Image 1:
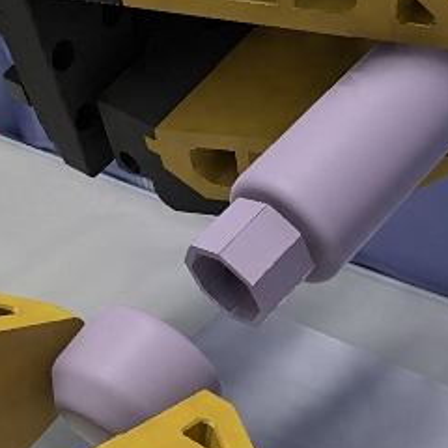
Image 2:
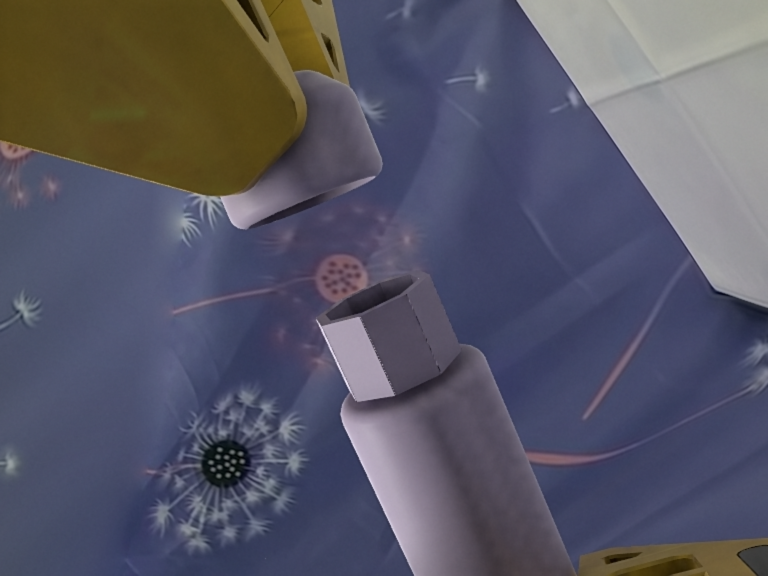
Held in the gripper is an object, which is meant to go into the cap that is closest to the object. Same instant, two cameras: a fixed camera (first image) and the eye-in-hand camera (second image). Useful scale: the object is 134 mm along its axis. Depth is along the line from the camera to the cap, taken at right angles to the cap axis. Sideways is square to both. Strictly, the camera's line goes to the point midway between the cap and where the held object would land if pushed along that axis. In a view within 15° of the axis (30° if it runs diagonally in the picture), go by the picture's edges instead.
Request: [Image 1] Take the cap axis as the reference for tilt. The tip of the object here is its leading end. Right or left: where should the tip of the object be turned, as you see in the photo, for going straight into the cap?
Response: right
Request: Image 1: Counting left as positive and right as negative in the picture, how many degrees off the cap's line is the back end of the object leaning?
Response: -6°
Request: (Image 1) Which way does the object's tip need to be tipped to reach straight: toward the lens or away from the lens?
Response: Toward the lens, by 4°.
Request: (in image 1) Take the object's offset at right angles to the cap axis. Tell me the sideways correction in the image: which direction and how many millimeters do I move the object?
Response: Left, 1.4 mm
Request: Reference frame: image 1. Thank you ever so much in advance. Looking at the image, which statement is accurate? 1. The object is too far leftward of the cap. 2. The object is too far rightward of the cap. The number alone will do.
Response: 2
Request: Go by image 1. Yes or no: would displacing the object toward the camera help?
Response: Yes
